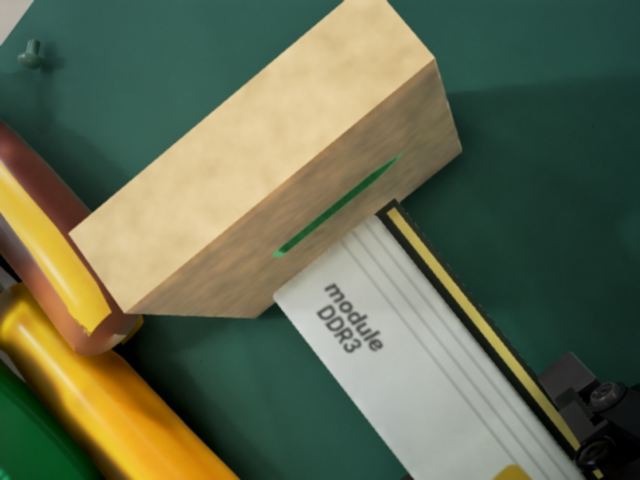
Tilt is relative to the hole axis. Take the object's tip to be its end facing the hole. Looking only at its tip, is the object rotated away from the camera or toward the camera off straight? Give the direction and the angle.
Toward the camera, 7°

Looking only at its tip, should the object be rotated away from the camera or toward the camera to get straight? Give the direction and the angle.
Away from the camera, 7°

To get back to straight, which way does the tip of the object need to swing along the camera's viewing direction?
Away from the camera

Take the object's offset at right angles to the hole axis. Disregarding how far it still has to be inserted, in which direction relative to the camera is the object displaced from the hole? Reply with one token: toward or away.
toward

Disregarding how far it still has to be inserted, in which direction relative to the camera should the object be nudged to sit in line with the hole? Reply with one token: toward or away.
away

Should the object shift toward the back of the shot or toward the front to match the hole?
Toward the back

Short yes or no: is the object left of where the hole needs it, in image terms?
Yes
